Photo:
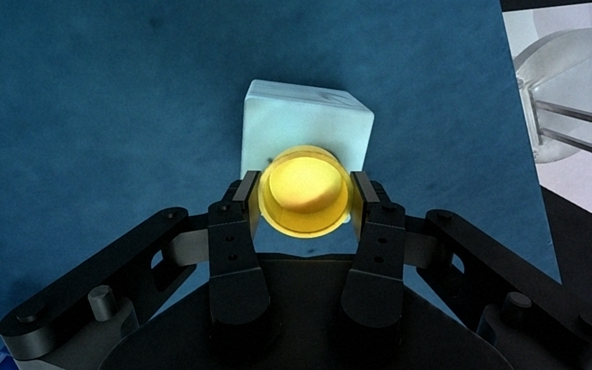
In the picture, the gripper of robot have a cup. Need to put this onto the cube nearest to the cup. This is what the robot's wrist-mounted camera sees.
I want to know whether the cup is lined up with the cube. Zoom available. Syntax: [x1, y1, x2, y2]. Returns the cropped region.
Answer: [190, 40, 420, 270]
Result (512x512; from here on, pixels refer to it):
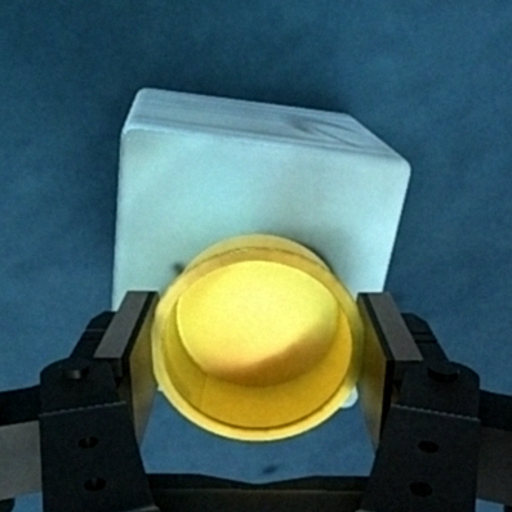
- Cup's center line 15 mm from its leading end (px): (256, 343)
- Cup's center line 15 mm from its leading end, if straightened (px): (263, 343)

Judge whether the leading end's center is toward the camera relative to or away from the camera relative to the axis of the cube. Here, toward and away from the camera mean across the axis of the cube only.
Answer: Away

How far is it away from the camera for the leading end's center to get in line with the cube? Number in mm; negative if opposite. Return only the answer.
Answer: -3.3
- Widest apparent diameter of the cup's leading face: 172 px
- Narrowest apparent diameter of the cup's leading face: 156 px

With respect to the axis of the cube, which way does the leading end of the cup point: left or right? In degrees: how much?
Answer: Right, 5 deg
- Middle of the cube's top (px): (251, 283)
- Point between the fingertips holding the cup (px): (257, 337)
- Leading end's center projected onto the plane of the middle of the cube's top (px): (252, 295)
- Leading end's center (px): (256, 315)
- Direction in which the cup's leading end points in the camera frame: [0.03, -0.43, 0.90]
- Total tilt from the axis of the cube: 6 deg
